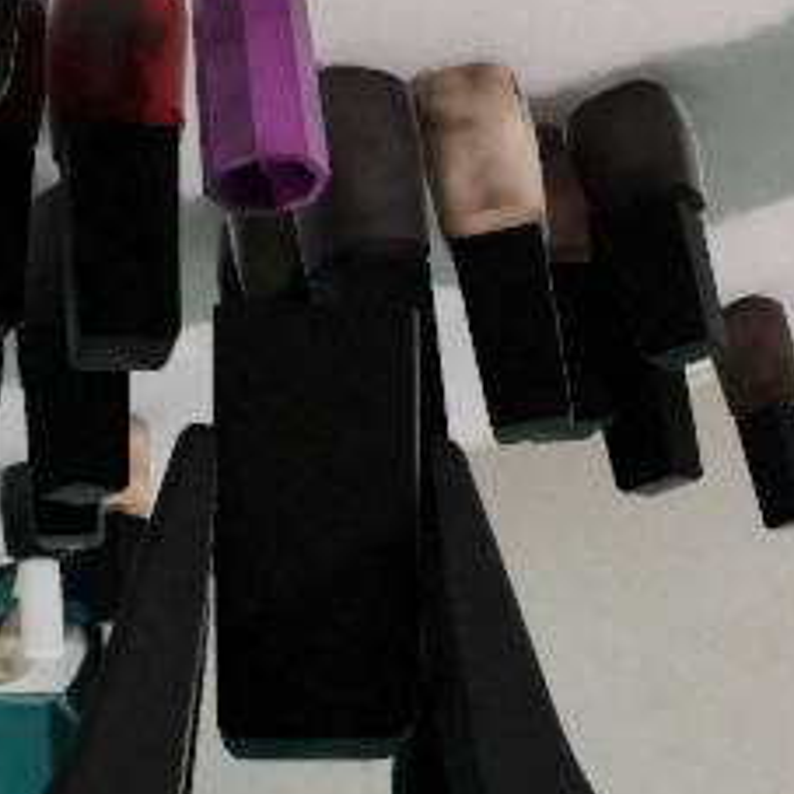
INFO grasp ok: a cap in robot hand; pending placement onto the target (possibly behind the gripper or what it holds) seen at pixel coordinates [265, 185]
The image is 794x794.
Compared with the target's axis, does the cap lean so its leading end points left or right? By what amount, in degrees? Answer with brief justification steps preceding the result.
Leading end at (312, 351)
30 mm back along its center line: (314, 642)
If it were straight, that would be at (347, 647)
The difference has a component of 32.8 px left
At about 10.89 px/mm, that's 32.8 / 10.89 = 3.0 mm
Its back end leans asin(3.0 / 30) = 6° that way, so its leading end points right
=> 6 degrees right
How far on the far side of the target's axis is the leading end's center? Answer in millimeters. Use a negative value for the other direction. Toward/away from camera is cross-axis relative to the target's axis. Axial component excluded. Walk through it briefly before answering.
Leading end at (312, 351), target at (265, 185)
Gap along the axis ≈ 25.1 mm
Pushed straight on, it lands at (288, 142)
Its miss has a component of 39.7 px to the near side
Scale that way ≈ 4.53 px/mm
Offset = 39.7 / 4.53 = 8.8 mm
=> -8.8
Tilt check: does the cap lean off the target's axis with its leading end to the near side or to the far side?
far side
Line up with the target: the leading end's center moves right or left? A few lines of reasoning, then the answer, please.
Leading end at (312, 351), target at (265, 185)
Gap along the axis ≈ 25.1 mm
Pushed straight on, it lands at (288, 142)
Its miss has a component of 26.9 px right
Scale that way ≈ 8.73 px/mm
Offset = 26.9 / 8.73 = 3.1 mm
=> left
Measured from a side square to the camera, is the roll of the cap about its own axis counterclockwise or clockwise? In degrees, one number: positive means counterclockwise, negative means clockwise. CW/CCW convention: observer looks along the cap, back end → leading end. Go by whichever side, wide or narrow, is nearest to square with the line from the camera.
-2
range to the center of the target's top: 13.4 cm
